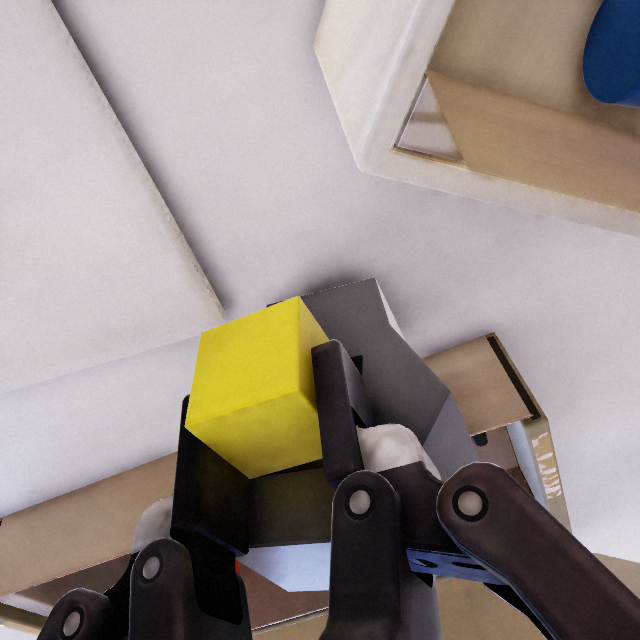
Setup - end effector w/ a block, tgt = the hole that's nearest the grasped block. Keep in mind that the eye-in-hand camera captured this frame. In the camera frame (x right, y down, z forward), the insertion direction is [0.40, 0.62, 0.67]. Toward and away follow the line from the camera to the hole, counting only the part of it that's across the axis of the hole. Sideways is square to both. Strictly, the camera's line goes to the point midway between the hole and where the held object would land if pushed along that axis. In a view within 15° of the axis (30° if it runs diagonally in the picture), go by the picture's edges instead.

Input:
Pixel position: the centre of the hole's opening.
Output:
x=305, y=414

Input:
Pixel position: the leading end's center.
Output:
x=298, y=417

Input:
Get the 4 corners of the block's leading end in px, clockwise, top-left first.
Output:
x=254, y=388, x=343, y=360, x=351, y=453, x=248, y=480

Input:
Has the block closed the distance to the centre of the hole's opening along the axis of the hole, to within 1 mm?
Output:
yes

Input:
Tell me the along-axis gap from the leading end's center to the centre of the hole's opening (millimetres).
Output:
1

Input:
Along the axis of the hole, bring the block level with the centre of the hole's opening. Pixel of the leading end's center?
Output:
x=299, y=419

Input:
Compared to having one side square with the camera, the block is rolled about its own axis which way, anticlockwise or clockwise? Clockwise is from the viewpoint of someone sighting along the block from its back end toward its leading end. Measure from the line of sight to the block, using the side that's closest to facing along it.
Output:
clockwise

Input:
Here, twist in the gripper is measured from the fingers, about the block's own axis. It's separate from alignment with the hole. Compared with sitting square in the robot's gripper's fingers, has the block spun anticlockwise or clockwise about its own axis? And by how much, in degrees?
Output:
4.6 deg clockwise

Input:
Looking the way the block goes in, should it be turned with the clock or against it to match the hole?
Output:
With it

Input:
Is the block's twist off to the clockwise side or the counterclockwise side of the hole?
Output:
counterclockwise

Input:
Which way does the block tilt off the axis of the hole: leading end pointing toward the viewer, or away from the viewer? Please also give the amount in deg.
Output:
1.1 deg toward
